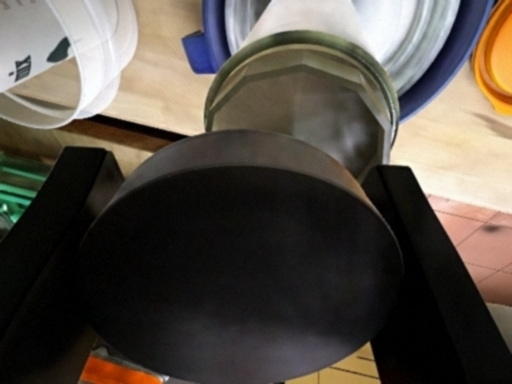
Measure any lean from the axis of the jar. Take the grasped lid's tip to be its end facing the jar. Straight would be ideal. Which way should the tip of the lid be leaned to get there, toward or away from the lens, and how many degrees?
Toward the lens, 15°
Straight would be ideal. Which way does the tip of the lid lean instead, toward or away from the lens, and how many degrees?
Away from the lens, 15°
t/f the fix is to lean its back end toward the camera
false
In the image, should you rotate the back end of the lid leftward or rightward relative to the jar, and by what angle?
Leftward, 10°
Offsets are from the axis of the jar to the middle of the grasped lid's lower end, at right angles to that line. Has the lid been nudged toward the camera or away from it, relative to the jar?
Away from it
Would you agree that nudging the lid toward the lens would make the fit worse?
No
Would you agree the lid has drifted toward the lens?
No
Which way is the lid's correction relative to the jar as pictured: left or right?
Right
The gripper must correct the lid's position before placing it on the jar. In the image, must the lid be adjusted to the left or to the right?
To the right
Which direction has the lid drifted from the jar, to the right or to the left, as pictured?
It has drifted to the left.
